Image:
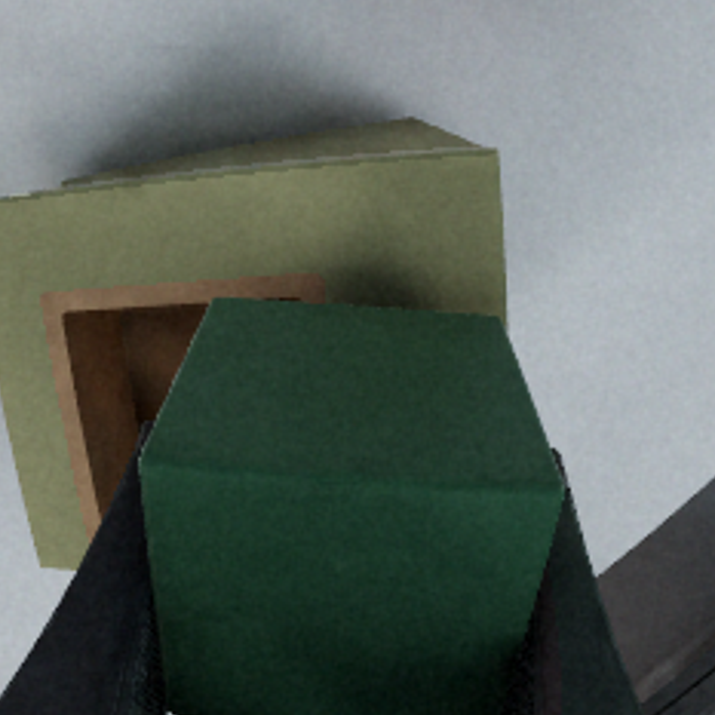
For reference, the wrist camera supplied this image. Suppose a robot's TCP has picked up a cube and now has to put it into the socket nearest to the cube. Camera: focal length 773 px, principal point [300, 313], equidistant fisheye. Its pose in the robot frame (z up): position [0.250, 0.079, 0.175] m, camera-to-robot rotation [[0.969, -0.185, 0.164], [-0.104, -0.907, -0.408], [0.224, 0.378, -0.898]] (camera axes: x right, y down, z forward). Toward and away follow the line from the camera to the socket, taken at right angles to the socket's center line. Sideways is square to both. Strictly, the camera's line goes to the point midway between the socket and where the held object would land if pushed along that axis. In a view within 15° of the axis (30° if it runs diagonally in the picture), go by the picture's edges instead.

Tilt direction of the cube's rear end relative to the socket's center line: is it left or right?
right
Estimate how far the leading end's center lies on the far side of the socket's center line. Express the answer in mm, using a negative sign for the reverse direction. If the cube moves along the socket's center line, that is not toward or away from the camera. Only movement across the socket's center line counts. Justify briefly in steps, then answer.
Leading end at [348, 429], socket at [192, 425]
Gap along the axis ≈ 11.0 mm
Pushed straight in, it lands at [354, 408]
Its miss has a component of 92.8 px to the near side
Scale that way ≈ 4.58 px/mm
Offset = 92.8 / 4.58 = 20.3 mm
Answer: -20.3
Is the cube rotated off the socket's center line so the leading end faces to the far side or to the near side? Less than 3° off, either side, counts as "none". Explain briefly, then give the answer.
Leading end at [348, 429]
30 mm back along its center line: [341, 534]
If it were straight, that would be at [328, 504]
The difference has a component of 22.3 px to the far side
At about 5.96 px/mm, that's 22.3 / 5.96 = 3.7 mm
Its rear end leans asin(3.7 / 30) = 7° that way, so its leading end points to the near side
Answer: near side
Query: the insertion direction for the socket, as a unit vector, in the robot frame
[0.35, -0.20, -0.91]
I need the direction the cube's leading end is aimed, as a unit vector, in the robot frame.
[0.31, -0.02, -0.95]
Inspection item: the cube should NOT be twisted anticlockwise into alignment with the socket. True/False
False
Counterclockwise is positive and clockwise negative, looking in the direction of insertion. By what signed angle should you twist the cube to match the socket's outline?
+9°
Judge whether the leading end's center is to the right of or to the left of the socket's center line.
right
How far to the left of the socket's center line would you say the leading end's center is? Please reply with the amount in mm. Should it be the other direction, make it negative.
-26.8
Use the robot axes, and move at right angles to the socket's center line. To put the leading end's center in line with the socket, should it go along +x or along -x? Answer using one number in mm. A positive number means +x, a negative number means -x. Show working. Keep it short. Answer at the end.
Move right ≈ -26.8 mm, along [0.76, -0.51, 0.41]
Move to the far side ≈ 20.3 mm, along [-0.55, -0.83, -0.03]
x: -26.8 × 0.76 + 20.3 × -0.55 = -31.5 mm
Answer: -31.5
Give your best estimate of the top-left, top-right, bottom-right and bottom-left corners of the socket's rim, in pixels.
[61, 311], [303, 296], [326, 533], [101, 530]
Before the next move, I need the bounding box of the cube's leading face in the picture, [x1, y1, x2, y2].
[211, 293, 504, 541]
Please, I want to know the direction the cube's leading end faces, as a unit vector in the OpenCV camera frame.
[0.09, -0.39, 0.91]
